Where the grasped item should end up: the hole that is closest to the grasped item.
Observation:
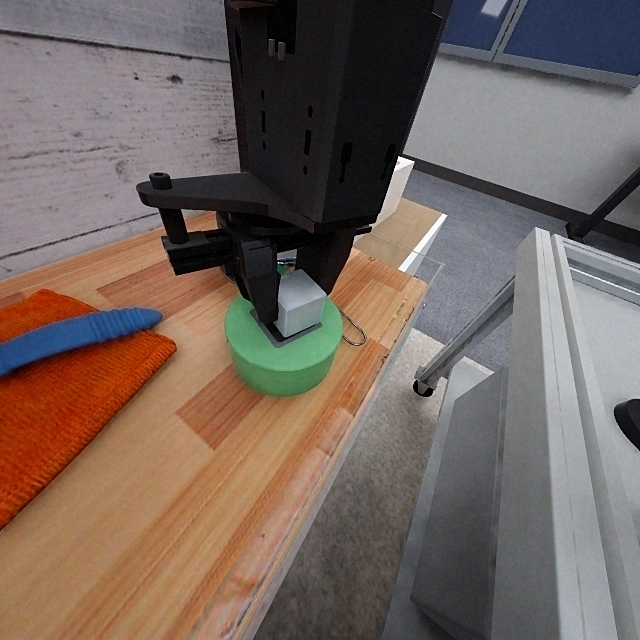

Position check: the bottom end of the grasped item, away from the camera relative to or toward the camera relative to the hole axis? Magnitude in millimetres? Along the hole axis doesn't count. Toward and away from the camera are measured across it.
Away, 1.0 mm

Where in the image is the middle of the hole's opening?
[286, 318]

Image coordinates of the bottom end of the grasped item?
[291, 316]

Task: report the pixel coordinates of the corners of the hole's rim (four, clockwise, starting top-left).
[255, 312], [293, 297], [317, 324], [278, 343]

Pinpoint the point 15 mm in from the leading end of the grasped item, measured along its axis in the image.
[294, 298]

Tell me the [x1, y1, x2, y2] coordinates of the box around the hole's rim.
[255, 297, 317, 343]

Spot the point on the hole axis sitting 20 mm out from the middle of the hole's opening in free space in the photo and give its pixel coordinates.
[287, 293]

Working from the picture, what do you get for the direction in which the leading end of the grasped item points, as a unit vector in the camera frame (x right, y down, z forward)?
[-0.17, 0.65, 0.74]

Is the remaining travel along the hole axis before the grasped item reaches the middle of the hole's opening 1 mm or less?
Yes

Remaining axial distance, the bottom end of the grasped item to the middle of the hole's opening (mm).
1.0 mm

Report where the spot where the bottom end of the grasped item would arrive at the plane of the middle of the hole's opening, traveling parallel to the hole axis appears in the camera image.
[291, 317]

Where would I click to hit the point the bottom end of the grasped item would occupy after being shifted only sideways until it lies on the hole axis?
[286, 317]
